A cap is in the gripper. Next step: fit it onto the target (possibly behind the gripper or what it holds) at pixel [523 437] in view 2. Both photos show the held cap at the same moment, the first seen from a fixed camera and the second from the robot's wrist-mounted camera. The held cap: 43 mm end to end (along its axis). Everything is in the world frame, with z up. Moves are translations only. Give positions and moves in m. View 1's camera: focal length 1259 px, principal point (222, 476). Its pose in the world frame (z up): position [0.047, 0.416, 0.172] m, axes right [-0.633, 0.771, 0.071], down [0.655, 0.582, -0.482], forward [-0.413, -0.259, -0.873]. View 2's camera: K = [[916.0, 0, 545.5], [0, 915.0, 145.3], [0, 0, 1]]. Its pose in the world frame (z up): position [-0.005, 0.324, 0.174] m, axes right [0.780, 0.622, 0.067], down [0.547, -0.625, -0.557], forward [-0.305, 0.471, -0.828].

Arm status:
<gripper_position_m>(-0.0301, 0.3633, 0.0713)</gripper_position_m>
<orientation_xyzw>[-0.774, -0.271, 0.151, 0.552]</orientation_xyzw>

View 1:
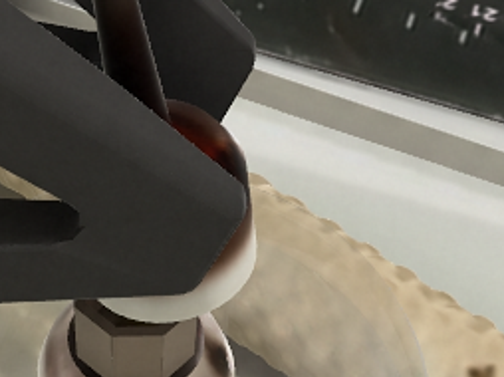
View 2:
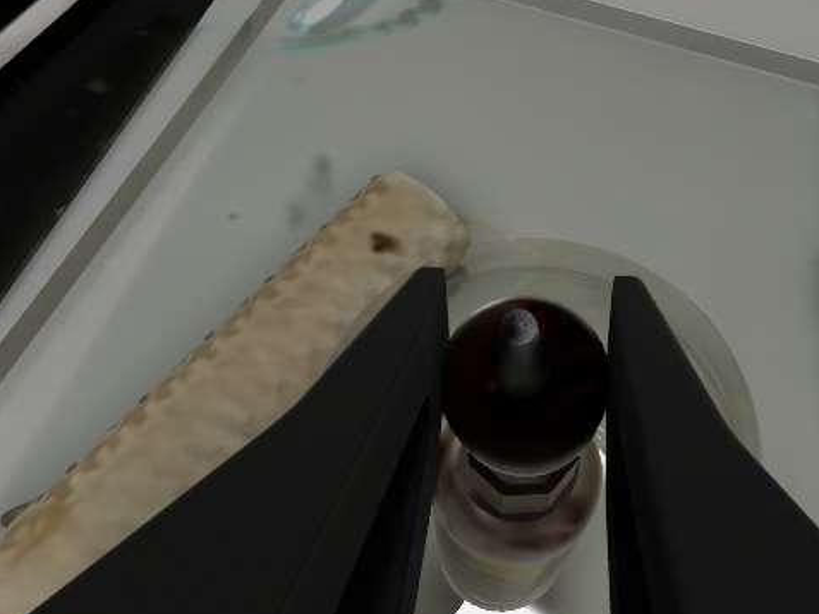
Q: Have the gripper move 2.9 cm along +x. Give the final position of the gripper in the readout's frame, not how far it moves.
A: (-0.0011, 0.3633, 0.0713)

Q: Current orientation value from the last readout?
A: [-0.774, -0.271, 0.151, 0.552]
